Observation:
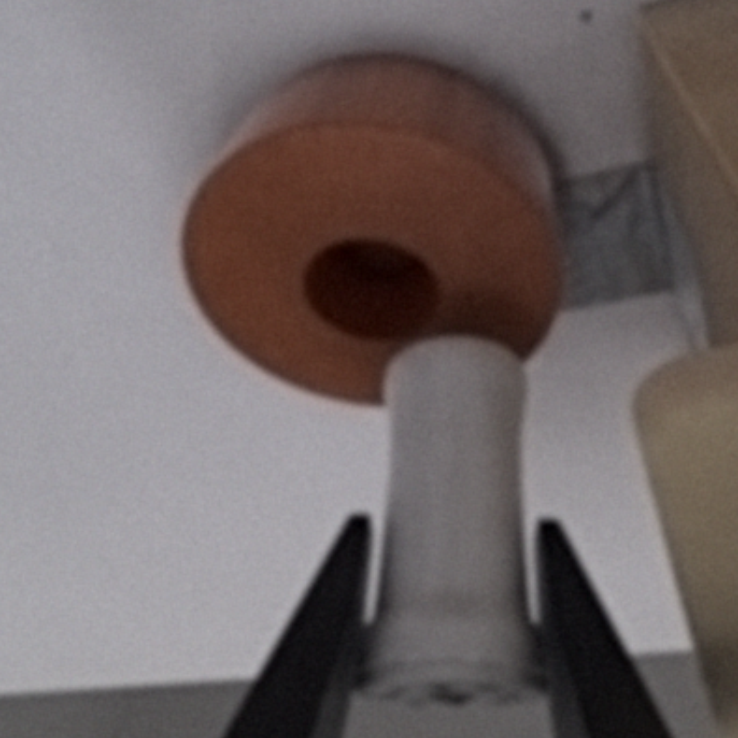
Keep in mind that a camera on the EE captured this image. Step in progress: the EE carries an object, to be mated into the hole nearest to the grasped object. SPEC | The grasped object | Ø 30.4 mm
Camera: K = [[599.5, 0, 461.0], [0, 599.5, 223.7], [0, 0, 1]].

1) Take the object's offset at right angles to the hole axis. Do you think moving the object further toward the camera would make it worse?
No

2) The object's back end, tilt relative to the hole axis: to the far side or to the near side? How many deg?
Far side, 8°

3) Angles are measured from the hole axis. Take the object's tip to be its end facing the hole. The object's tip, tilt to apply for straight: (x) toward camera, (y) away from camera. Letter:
y

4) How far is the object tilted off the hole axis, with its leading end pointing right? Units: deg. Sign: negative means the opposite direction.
-3

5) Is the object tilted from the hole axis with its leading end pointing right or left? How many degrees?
Left, 3°

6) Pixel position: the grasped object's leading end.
(457, 373)

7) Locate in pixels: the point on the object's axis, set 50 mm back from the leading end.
(451, 653)

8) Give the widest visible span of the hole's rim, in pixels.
140 px

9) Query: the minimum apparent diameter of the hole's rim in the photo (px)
100 px

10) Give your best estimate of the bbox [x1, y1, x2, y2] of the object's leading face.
[387, 333, 526, 407]

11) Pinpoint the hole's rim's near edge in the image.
(376, 239)

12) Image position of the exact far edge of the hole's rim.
(367, 340)

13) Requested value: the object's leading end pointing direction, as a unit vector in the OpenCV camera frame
[0.01, -0.71, 0.71]

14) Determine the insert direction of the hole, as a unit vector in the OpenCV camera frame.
[0.04, -0.59, 0.80]

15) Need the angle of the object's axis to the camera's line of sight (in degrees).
59°

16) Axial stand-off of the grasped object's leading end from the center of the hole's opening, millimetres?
14.8 mm

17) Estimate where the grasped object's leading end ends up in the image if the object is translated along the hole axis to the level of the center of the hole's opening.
(460, 324)

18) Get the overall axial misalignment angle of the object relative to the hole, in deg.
9°
